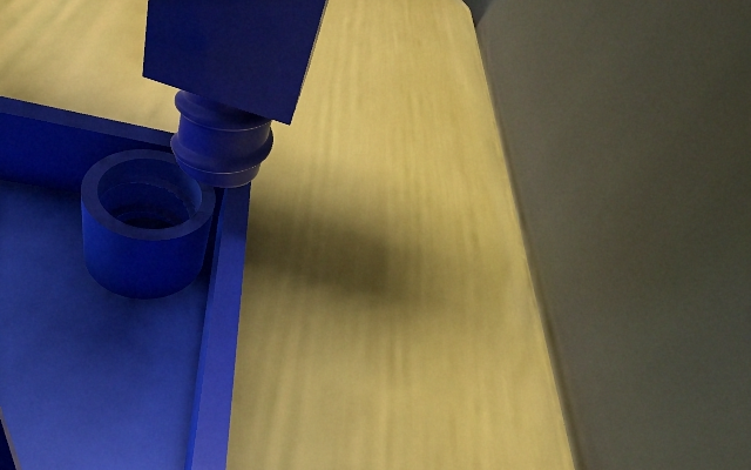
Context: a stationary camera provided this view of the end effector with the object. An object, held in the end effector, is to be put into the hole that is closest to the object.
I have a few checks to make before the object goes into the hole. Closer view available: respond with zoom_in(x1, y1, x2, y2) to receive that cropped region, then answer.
zoom_in(30, 0, 380, 350)
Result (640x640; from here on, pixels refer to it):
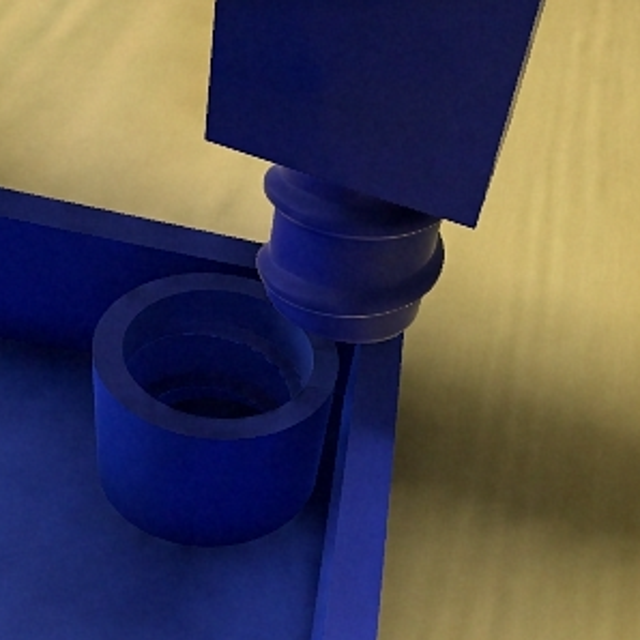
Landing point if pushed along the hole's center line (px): (329, 362)
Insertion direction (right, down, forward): [-0.35, 0.63, 0.69]
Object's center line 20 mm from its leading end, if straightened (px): (366, 176)
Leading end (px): (342, 296)
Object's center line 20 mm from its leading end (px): (367, 166)
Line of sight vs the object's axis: 54 degrees
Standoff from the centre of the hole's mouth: 13.1 mm
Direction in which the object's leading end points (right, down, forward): [-0.34, 0.71, 0.61]
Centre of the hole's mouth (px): (221, 351)
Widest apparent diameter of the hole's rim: 193 px
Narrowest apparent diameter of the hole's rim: 128 px
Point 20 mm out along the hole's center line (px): (230, 241)

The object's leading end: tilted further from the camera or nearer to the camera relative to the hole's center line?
Nearer

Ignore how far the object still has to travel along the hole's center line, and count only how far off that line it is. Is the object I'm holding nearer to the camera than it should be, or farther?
It's farther than it should be.

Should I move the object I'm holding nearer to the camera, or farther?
I should move it nearer.

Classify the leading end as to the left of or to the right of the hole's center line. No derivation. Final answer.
Right
